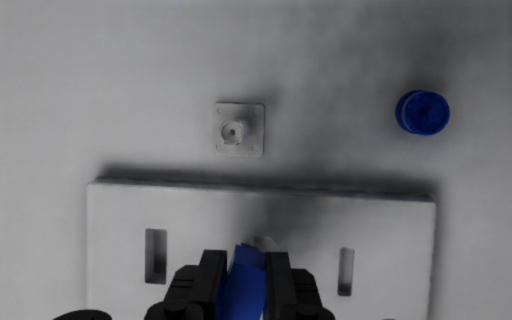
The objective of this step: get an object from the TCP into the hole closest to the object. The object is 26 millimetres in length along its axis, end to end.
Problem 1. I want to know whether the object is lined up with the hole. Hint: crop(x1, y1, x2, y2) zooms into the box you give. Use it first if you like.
crop(170, 200, 290, 320)
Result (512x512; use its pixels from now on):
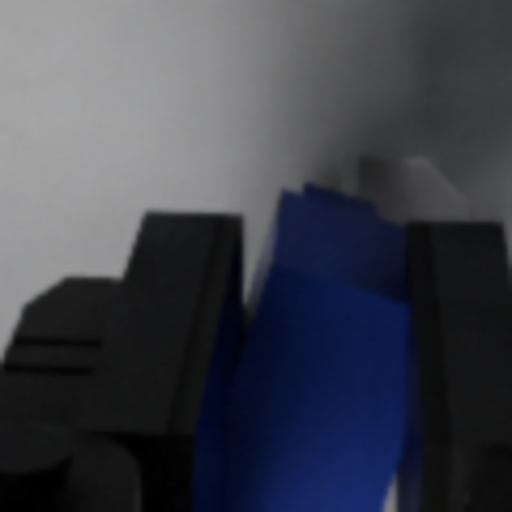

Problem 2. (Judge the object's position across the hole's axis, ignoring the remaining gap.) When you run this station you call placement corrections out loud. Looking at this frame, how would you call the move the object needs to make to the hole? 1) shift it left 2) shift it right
2

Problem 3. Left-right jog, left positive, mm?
-5.4 mm

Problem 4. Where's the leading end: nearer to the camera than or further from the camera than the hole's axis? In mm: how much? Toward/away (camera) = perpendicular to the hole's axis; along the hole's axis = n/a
3.0 mm further

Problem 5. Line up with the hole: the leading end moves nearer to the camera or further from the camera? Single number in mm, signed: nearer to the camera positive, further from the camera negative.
3.0

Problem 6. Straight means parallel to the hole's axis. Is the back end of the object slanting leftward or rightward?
It slants rightward.

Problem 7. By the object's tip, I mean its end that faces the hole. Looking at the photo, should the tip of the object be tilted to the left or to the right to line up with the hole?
To the right.
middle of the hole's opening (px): (402, 272)
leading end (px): (322, 293)
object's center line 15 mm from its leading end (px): (316, 367)
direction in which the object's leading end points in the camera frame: [0.01, -0.14, 0.99]
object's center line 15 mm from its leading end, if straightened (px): (295, 364)
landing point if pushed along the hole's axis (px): (325, 284)
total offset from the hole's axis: 6.2 mm
